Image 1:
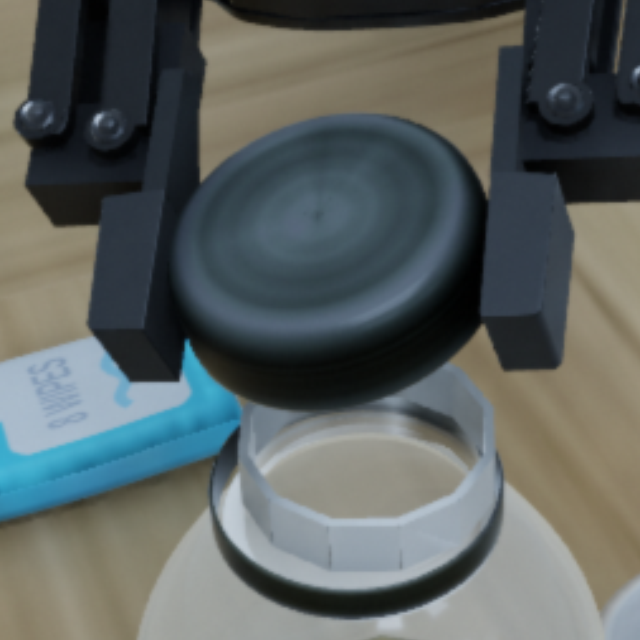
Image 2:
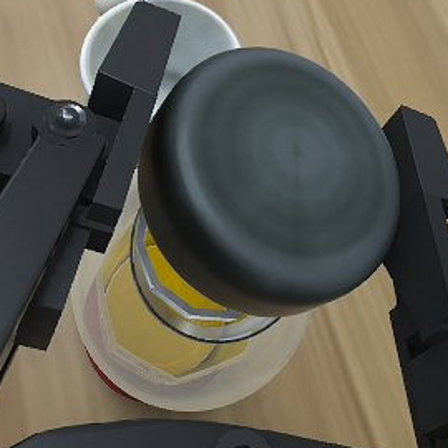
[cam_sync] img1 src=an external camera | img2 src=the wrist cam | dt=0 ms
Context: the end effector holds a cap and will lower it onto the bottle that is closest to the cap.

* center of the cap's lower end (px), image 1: (344, 285)
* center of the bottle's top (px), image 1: (365, 431)
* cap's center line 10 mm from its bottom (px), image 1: (323, 232)
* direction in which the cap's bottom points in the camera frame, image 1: [0.23, 0.67, 0.71]
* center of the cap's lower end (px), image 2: (260, 182)
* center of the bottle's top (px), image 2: (222, 227)
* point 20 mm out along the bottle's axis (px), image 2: (239, 203)
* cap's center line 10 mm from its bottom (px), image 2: (288, 159)
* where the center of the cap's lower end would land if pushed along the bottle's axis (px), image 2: (231, 220)
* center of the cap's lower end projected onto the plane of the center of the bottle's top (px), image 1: (351, 440)

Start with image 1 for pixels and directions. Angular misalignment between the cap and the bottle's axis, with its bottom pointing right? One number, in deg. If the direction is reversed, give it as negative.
13

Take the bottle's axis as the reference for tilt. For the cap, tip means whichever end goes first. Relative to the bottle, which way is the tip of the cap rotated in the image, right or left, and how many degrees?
Right, 13 degrees

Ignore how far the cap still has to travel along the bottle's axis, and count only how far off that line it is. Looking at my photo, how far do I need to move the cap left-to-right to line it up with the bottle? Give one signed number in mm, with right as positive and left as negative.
+2.0 mm

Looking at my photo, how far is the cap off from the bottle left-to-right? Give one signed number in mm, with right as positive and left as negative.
-2.0 mm

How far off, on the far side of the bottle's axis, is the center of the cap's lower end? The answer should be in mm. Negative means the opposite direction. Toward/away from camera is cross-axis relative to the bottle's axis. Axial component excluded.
-1.6

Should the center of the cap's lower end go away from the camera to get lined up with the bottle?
yes

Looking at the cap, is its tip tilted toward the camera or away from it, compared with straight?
away

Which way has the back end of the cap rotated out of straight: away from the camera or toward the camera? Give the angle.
Toward the camera, 5°
